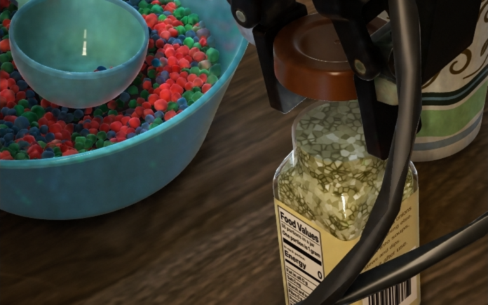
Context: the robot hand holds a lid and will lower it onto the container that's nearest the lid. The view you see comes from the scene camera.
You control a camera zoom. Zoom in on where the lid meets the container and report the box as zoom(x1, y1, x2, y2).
zoom(230, 0, 460, 230)
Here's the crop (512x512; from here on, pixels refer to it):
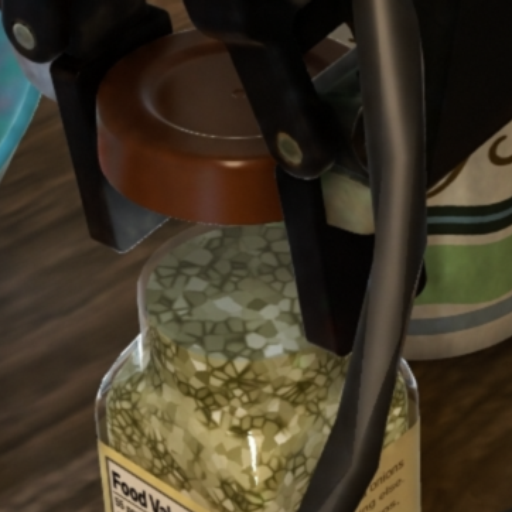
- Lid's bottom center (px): (241, 152)
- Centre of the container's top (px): (249, 285)
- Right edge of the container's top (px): (362, 277)
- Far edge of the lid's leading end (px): (235, 81)
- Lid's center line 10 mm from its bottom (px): (239, 97)
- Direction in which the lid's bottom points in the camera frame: [0.06, 0.83, 0.56]
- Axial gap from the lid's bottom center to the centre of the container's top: 29.1 mm
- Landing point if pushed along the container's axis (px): (251, 290)
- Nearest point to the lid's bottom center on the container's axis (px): (239, 147)
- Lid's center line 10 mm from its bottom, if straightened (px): (237, 102)
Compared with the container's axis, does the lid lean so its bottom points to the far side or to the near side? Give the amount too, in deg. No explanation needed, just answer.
Near side, 8.3°
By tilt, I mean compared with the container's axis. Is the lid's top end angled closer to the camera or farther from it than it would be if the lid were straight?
It's angled farther from the camera.
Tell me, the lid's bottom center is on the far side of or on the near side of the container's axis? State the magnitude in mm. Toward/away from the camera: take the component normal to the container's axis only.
Near side, 1.2 mm
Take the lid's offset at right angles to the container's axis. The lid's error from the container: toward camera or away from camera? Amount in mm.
Toward camera, 1.2 mm.
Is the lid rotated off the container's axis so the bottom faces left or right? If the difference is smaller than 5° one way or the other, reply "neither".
neither
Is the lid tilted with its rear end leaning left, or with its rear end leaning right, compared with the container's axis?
Right
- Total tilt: 8.6°
